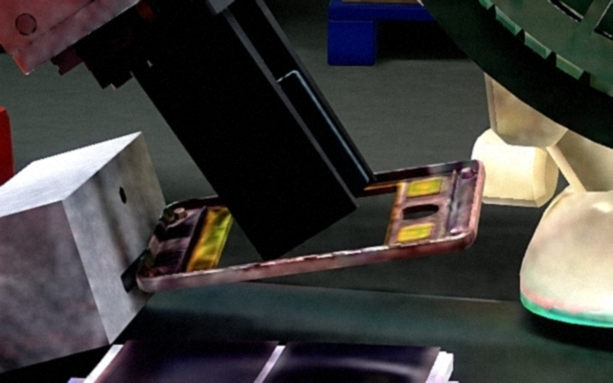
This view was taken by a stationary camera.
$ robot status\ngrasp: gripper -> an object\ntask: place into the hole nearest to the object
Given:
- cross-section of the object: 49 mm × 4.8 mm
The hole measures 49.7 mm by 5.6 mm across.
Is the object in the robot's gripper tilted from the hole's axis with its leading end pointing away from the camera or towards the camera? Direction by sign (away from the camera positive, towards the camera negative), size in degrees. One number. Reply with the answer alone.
-1
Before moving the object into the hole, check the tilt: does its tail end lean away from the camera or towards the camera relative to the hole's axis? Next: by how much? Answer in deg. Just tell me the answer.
Away, 1°
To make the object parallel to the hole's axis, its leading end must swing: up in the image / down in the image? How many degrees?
Down, 7°
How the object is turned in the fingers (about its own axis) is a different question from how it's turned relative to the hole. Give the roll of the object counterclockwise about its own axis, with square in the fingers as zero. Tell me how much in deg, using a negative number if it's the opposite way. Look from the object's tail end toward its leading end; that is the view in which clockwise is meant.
13
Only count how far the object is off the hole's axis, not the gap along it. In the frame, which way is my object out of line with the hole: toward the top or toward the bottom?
top
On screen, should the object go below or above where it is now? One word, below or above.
below
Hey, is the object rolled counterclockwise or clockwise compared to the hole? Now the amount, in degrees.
Counterclockwise, 13°
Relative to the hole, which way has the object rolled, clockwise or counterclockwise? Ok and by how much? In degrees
Counterclockwise, 13°
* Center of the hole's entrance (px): (144, 262)
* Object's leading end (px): (151, 248)
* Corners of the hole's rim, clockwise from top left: (161, 231), (167, 249), (126, 295), (120, 276)
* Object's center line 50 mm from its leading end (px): (321, 224)
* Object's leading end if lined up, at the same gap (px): (153, 259)
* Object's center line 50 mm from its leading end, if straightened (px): (316, 203)
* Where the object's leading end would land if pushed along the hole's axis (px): (142, 250)
